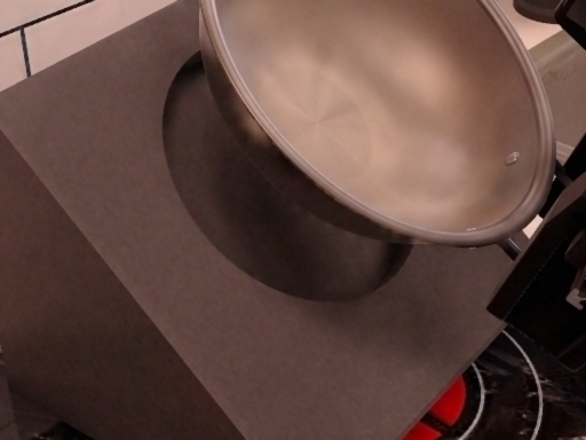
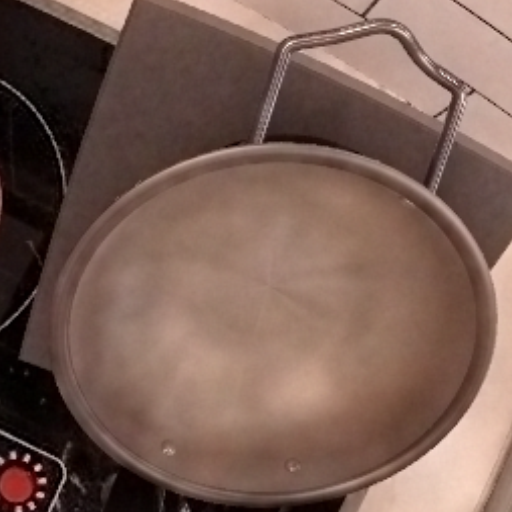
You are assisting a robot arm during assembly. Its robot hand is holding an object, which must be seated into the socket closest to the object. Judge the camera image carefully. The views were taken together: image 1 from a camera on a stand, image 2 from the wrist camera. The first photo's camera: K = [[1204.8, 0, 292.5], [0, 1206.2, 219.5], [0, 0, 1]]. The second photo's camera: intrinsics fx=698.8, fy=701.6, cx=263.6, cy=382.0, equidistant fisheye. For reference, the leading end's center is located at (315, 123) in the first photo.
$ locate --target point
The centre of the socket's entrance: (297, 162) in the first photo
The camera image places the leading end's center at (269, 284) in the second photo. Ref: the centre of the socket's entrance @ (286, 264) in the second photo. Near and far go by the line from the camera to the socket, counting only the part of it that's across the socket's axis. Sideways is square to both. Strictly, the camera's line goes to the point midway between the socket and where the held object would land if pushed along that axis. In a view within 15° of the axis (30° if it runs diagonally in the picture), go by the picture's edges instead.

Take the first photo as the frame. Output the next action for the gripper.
Swing the object's rear end 5° toward the camera, pivoting on its leading end. Shift the object 4.3 mm down in the image and 5.9 mm away from the camera. Then slide it straight in.
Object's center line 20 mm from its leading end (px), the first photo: (363, 77)
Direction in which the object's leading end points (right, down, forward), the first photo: [-0.54, 0.48, 0.69]
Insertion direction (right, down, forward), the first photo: [-0.51, 0.42, 0.75]
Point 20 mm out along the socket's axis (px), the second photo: (285, 304)
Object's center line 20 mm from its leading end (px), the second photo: (273, 331)
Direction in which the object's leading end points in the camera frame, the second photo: [-0.04, -0.65, 0.76]
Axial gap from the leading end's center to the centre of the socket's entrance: 20.0 mm
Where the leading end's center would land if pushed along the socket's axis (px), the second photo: (272, 245)
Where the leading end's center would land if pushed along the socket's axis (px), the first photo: (274, 161)
